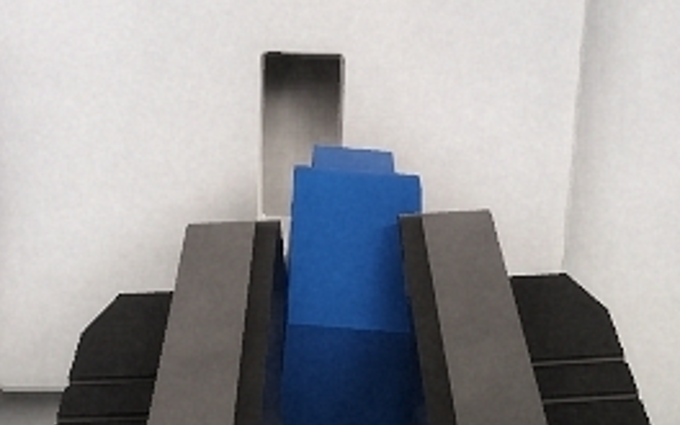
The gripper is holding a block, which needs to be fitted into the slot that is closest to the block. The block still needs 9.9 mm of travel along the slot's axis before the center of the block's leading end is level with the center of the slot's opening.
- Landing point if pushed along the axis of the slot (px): (340, 208)
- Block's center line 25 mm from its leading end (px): (347, 387)

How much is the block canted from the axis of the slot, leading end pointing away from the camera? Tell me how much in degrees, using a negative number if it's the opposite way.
0.2

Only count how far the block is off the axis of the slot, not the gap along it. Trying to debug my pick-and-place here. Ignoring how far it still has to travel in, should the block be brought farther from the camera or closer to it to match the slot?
Closer

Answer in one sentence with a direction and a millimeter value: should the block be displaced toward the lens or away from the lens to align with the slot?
It should be displaced 5 mm toward the lens.

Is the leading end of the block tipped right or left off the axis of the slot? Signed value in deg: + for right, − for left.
0.6
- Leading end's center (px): (343, 249)
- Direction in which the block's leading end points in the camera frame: [0.02, -0.31, 0.95]

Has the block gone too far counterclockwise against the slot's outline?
No

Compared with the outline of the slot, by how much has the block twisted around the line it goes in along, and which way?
Clockwise, 4.5°.
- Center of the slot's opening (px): (300, 156)
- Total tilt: 0.7 degrees
